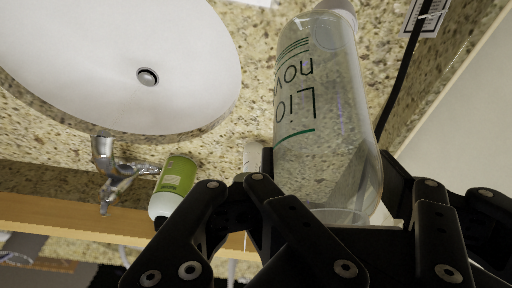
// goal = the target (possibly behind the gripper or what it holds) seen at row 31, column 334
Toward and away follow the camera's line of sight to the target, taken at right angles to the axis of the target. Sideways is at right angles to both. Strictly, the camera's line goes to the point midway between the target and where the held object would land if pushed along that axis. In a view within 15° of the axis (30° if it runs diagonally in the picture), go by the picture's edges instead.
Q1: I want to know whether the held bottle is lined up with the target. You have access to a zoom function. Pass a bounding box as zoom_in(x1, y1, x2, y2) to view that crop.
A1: zoom_in(150, 0, 390, 240)
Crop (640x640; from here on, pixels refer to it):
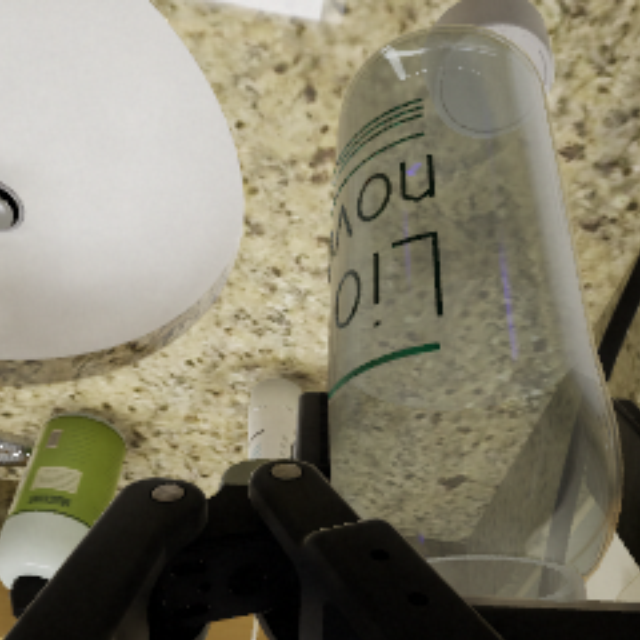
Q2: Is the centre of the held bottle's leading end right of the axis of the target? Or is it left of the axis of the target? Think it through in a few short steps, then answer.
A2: Leading end at [438, 109], target at [493, 84]
Gap along the axis ≈ 7.4 mm
Pushed straight on, it lands at [436, 97]
Its miss has a component of 58.2 px left
Scale that way ≈ 3.74 px/mm
Offset = 58.2 / 3.74 = 15.6 mm
So: Left
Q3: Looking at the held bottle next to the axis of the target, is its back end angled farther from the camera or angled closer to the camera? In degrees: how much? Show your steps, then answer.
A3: If it were straight, the held bottle would be seen about 26° from end-on
It's seen about 41° from end-on
Its back end leans 41 - 26 = 15° farther from the camera, so its leading end points closer to the camera
So: Farther, 15°
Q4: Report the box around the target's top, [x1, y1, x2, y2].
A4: [434, 23, 554, 138]
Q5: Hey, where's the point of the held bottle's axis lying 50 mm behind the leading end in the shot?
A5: [449, 250]
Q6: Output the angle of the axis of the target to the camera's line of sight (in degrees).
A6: 26°
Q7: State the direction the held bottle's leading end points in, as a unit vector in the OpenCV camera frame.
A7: [0.05, -0.87, 0.49]
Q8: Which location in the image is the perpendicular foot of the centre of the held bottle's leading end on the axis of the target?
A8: [496, 95]
